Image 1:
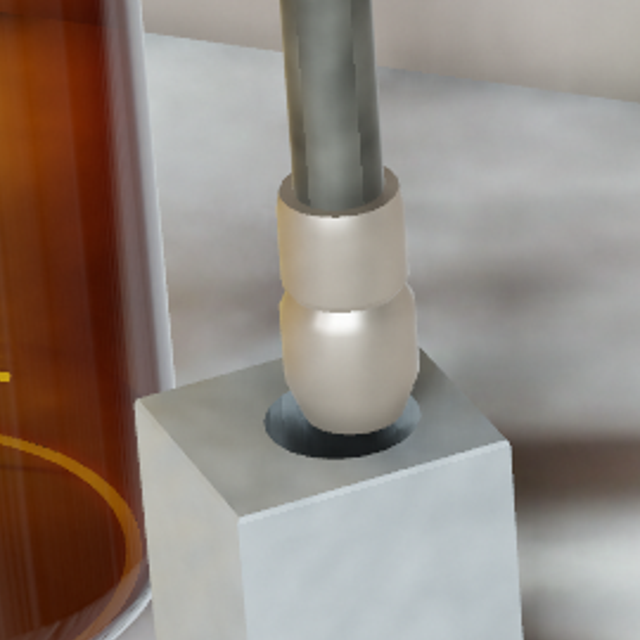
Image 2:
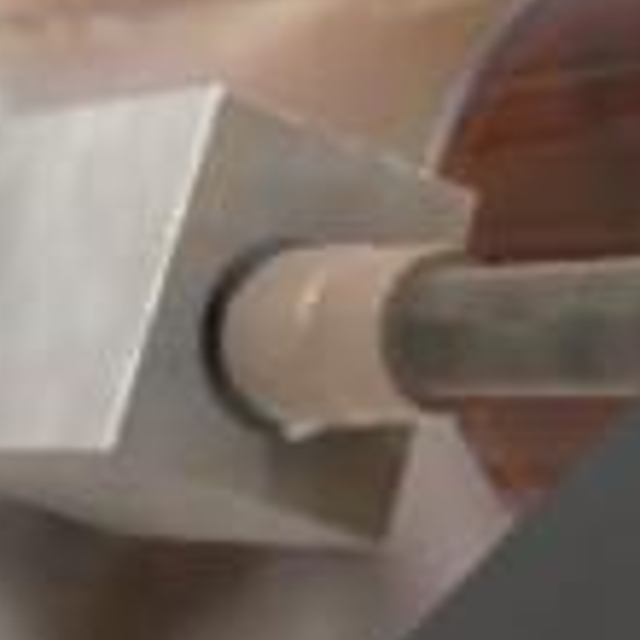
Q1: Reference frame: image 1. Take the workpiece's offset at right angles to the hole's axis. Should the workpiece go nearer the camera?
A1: No
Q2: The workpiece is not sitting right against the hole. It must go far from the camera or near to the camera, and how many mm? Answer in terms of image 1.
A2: Far from the camera, by 1 mm.
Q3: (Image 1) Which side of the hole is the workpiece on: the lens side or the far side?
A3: the lens side
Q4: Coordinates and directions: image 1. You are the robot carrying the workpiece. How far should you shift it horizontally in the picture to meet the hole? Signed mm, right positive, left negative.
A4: -1 mm
